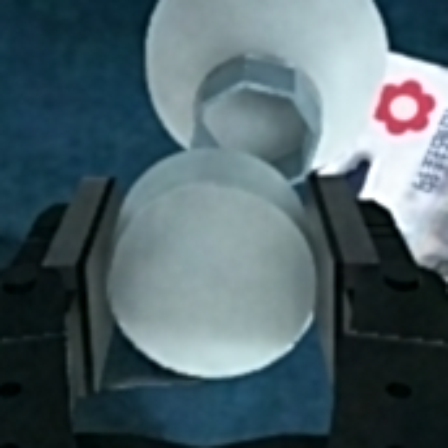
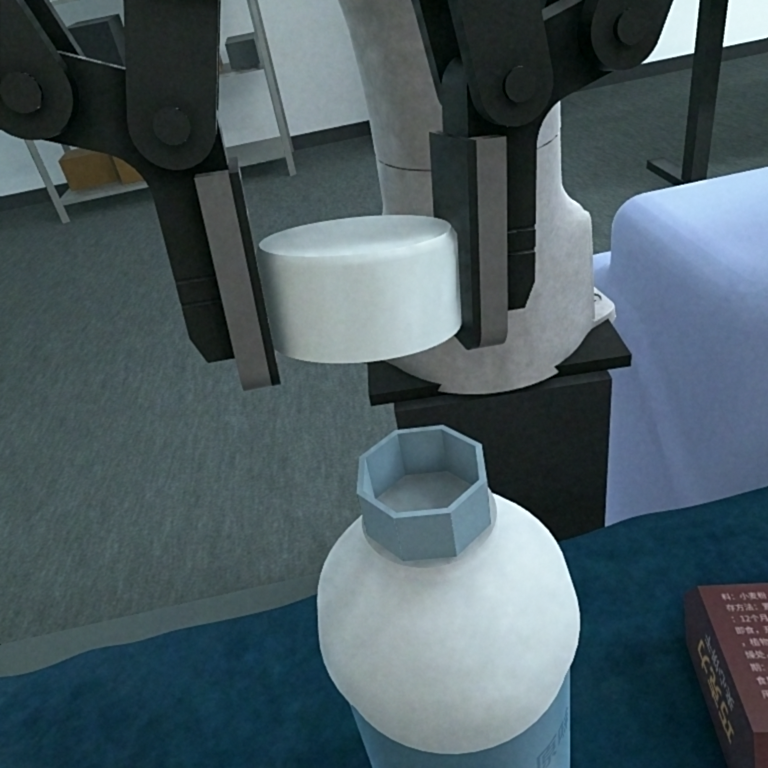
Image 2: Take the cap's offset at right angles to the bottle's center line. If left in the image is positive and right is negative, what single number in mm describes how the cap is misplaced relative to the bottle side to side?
+6 mm
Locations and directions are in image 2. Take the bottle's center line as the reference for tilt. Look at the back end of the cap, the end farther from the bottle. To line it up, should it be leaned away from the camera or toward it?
Toward it
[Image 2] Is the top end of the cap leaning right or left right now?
Right
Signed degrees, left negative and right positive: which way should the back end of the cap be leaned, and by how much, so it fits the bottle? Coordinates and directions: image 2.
-5°
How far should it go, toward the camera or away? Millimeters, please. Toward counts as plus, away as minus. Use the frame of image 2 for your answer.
-1 mm
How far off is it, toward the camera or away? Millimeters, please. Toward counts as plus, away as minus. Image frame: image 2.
+1 mm
